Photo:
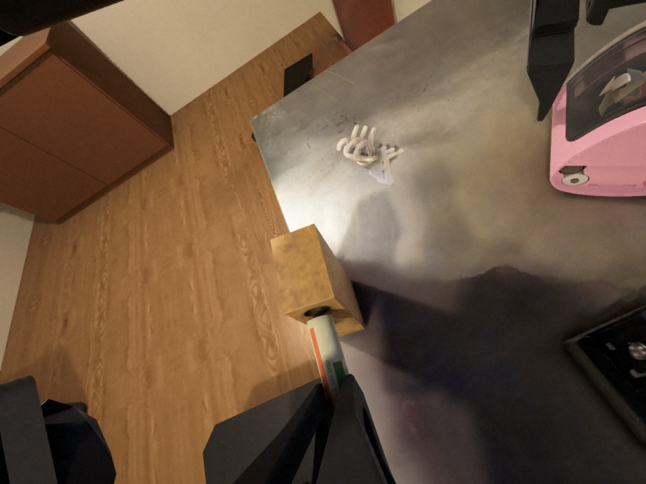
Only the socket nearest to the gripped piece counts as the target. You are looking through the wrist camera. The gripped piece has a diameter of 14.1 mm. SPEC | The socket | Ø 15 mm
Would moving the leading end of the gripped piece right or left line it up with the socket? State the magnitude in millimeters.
0.2 mm left

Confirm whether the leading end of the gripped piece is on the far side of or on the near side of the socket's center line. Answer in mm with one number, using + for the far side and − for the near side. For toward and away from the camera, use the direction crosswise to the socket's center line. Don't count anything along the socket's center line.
3.7

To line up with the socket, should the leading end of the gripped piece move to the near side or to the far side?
Near side

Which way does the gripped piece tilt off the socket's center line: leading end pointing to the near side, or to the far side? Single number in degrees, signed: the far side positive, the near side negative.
-3

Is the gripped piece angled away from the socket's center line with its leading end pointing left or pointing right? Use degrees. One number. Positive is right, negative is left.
-2

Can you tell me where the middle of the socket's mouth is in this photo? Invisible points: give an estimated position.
(317, 311)

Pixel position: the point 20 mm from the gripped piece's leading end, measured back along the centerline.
(329, 355)

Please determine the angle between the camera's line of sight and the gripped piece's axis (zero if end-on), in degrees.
79

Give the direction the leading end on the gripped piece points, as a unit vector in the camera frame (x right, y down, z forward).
[-0.27, -0.86, 0.43]

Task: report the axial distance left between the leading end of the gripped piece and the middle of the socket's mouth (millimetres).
2.5

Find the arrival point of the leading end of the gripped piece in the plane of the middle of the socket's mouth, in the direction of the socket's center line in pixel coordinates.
(318, 313)

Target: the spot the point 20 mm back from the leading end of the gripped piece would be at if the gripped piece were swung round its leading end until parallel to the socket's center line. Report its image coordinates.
(328, 355)
